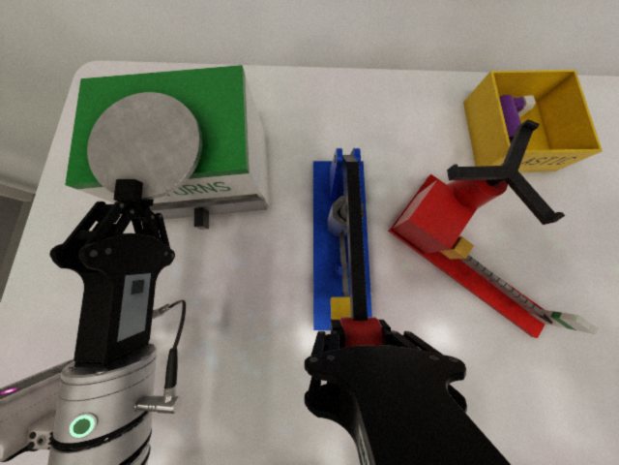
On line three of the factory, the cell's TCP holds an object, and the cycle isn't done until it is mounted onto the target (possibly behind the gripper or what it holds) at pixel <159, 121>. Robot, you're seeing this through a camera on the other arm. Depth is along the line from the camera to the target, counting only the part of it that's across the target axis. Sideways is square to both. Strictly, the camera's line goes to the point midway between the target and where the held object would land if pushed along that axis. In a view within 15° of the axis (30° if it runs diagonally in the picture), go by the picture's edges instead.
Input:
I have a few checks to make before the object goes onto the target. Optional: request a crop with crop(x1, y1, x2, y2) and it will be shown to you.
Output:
crop(0, 10, 330, 340)
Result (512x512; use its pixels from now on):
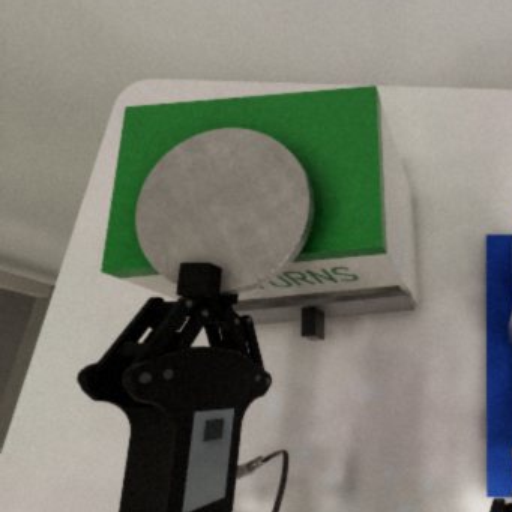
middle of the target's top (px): [247, 172]
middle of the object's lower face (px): [230, 212]
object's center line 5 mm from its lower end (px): [223, 208]
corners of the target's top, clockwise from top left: [124, 106], [376, 84], [383, 246], [99, 272]
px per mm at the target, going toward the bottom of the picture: 1.6
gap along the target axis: 6.8 mm
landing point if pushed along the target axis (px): [238, 219]
